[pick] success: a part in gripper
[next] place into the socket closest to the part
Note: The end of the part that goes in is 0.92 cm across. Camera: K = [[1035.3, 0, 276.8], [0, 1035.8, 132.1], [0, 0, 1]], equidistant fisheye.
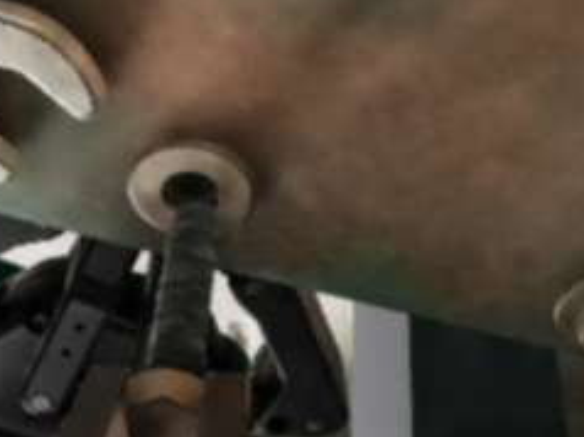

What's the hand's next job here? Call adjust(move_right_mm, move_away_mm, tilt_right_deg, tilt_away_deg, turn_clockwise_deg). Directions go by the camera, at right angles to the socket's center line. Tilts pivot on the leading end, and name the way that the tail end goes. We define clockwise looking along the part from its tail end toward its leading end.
adjust(-1.8, -2.7, -1, -1, 0)

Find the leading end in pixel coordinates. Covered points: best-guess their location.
(196, 216)

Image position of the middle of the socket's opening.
(191, 193)

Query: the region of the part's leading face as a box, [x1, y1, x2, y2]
[172, 198, 221, 233]

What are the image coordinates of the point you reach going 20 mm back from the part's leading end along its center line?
(184, 299)

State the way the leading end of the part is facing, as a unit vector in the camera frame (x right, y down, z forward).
[0.05, -0.64, 0.77]

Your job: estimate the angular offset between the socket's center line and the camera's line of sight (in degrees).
43.0

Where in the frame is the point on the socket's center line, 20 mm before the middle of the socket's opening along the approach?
(176, 273)

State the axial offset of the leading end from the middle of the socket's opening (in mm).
2.8

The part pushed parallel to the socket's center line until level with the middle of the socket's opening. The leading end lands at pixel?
(198, 205)
